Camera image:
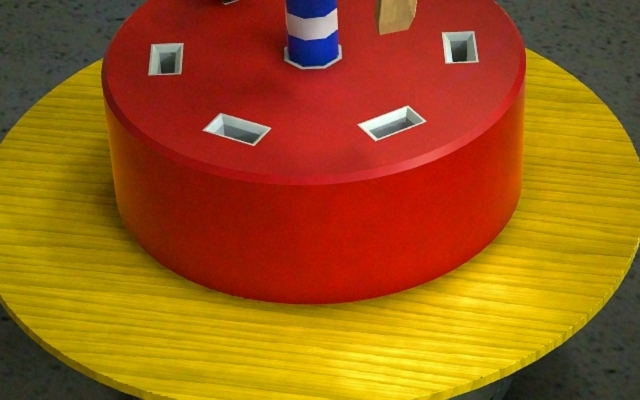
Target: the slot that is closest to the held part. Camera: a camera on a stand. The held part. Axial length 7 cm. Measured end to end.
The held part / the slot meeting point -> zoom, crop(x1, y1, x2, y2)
crop(300, 0, 500, 200)
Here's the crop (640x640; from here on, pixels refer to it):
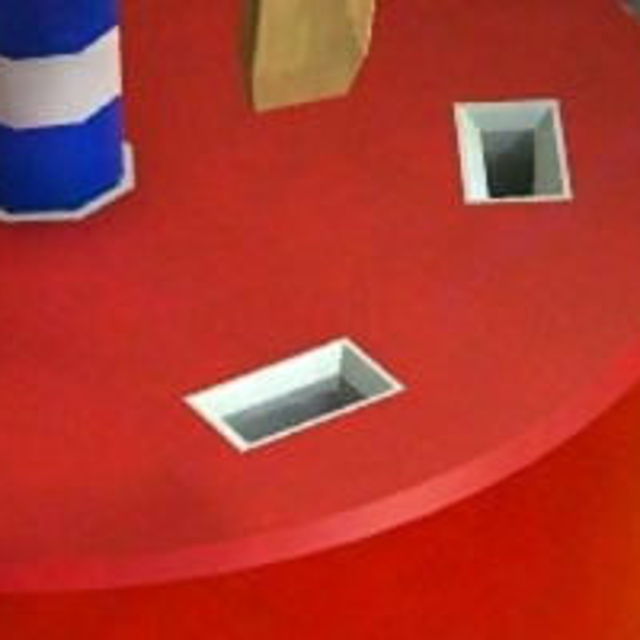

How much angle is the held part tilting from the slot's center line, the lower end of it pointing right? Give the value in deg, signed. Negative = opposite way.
-6

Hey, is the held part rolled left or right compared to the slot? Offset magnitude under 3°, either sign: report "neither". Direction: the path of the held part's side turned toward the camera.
left

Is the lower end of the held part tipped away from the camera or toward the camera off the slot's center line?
away

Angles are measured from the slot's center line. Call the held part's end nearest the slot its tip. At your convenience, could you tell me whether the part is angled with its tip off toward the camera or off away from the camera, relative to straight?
Away

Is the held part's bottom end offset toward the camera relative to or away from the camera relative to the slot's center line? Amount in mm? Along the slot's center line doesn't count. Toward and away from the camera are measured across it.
away, 0.4 mm

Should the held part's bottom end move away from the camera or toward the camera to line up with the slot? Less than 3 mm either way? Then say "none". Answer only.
none

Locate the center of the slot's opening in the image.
x=294, y=394

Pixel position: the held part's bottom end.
x=296, y=100

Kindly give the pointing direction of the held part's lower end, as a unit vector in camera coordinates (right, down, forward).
[-0.07, 0.76, 0.64]

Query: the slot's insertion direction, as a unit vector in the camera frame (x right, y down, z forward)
[0.04, 0.80, 0.60]

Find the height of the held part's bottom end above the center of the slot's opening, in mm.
24.8 mm

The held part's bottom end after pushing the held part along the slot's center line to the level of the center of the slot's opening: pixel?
x=302, y=390
